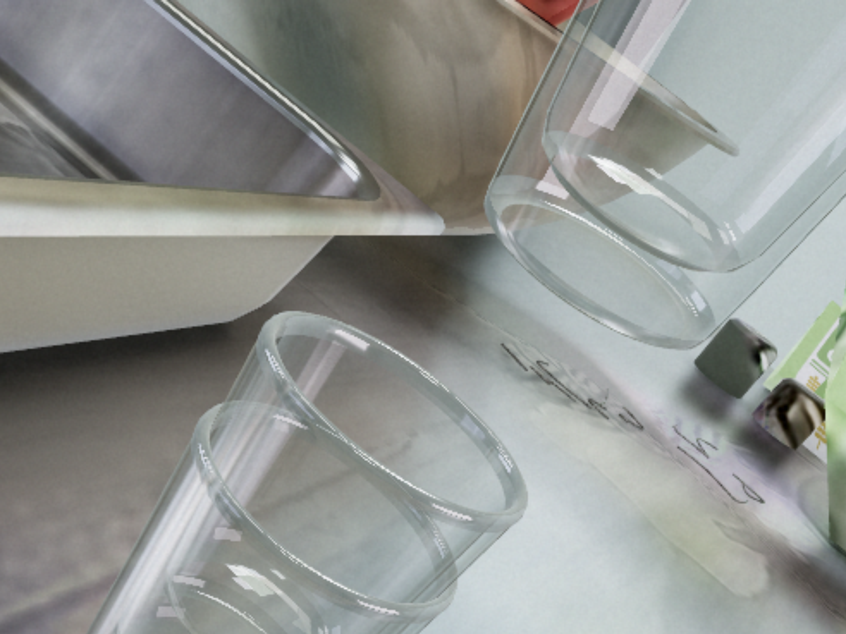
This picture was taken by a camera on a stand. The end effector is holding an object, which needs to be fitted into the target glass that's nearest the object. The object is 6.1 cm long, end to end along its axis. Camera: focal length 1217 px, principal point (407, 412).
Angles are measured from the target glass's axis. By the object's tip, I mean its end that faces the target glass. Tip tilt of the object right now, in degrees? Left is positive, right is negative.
-3.4°

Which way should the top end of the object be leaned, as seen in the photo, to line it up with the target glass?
Right

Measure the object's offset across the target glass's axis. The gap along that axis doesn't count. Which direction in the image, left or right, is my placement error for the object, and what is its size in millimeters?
Right, 11 mm

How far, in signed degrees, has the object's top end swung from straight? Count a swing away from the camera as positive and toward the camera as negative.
-9.8°

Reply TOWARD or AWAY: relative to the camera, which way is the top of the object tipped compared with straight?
TOWARD

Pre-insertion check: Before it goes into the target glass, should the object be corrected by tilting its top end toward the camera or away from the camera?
Its top end should be tilted 9.8° away from the camera.
